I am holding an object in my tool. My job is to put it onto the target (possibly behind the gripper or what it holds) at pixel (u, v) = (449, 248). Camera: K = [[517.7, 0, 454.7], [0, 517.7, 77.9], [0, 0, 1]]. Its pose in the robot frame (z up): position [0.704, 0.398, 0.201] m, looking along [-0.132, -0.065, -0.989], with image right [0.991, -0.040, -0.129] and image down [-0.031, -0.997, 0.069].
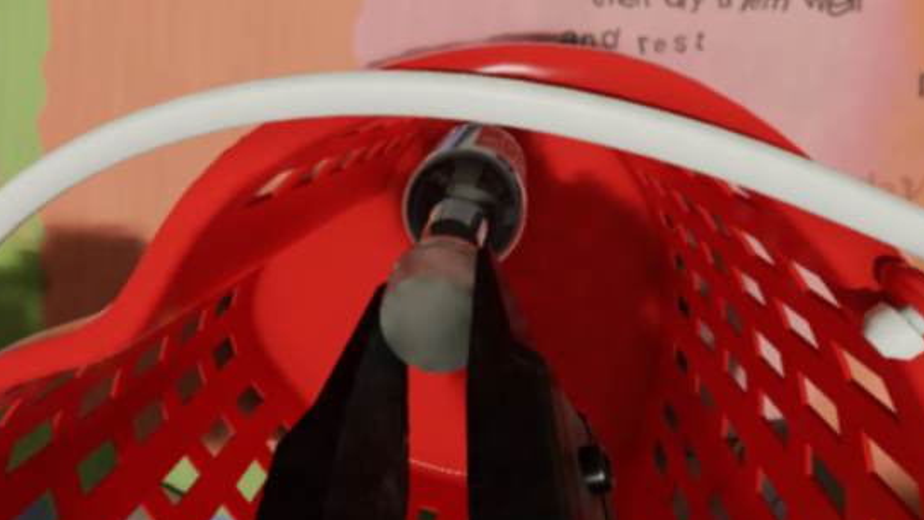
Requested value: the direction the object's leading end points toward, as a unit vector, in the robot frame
[0.05, 0.10, -0.99]

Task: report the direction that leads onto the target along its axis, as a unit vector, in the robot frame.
[0.00, 0.00, -1.00]

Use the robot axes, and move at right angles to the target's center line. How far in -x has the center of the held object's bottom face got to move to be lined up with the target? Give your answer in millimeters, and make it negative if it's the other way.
0.9

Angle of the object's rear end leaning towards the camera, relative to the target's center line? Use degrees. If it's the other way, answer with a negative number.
-6

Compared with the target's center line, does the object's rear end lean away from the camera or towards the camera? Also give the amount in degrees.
Away, 6°

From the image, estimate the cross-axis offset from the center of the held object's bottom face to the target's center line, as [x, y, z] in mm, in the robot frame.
[-0.9, 2.7, 0.0]

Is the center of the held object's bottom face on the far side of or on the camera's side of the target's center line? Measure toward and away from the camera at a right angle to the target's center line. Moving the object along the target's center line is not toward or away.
Far side

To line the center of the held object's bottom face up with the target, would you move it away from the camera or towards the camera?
Towards

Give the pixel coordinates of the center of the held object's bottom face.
(447, 280)

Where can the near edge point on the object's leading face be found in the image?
(461, 237)

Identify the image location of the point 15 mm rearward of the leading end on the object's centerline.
(432, 324)

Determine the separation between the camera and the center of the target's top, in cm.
12.8 cm

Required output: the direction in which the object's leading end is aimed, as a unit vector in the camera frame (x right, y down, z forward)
[0.17, -0.17, 0.97]

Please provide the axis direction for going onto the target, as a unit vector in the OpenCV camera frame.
[0.13, -0.07, 0.99]

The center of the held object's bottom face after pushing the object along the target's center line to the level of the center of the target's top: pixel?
(453, 259)

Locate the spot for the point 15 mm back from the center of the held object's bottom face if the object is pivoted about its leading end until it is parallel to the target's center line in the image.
(435, 317)
